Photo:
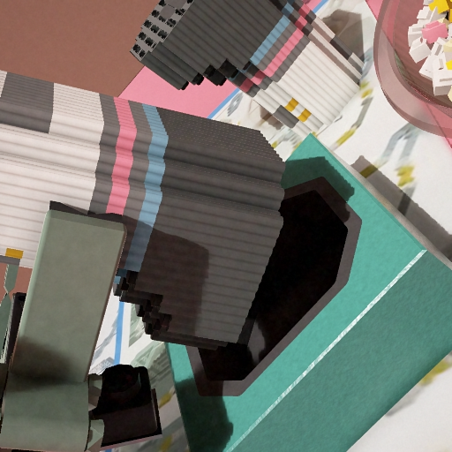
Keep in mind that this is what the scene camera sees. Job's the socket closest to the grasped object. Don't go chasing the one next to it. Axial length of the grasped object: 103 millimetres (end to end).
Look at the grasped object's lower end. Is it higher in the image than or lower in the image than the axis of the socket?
higher

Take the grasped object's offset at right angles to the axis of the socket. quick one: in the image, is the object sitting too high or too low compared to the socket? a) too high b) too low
a
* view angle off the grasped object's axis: 70°

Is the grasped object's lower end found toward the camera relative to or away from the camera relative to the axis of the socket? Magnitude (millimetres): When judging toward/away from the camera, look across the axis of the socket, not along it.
toward, 3.2 mm

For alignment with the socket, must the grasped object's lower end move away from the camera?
yes
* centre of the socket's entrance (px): (262, 283)

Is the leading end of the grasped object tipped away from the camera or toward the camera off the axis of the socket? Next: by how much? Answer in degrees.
toward, 7°

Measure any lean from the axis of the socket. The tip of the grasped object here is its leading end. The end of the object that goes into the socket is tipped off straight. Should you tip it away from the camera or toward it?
away
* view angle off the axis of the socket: 57°
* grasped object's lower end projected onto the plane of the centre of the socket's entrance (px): (278, 267)
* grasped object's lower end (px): (237, 240)
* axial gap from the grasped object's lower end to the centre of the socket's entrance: 21.8 mm
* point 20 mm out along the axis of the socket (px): (225, 258)
